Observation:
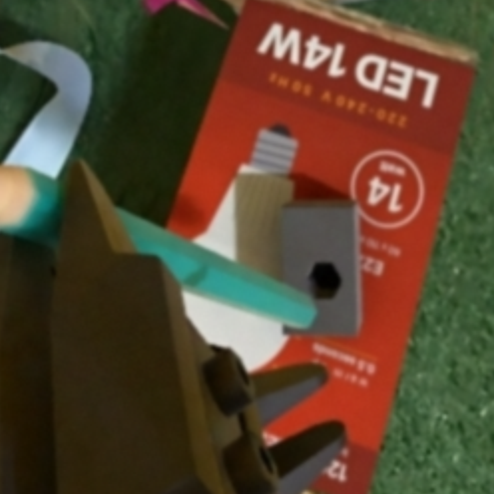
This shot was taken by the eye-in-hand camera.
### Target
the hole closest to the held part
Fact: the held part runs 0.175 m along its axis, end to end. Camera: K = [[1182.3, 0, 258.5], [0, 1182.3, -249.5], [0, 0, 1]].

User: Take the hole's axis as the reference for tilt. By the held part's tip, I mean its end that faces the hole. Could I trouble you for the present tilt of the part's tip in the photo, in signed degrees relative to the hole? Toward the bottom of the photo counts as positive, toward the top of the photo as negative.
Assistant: +12°
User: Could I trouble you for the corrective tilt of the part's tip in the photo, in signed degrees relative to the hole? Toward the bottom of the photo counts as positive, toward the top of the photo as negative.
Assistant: -12°
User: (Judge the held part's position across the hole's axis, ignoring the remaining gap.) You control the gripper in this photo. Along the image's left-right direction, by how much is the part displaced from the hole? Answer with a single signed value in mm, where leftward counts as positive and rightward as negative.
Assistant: +2.8 mm
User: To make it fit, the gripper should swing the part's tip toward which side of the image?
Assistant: Left
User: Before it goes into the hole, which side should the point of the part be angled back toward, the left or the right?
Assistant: It should be angled back toward the left.
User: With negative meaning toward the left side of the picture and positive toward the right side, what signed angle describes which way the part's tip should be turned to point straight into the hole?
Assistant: -7°
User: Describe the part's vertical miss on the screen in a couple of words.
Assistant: Too far down
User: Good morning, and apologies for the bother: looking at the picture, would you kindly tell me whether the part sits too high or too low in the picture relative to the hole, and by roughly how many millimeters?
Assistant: Too low, by 2.9 mm
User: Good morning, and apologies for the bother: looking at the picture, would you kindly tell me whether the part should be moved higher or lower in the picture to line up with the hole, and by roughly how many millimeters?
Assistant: Higher, by 2.9 mm
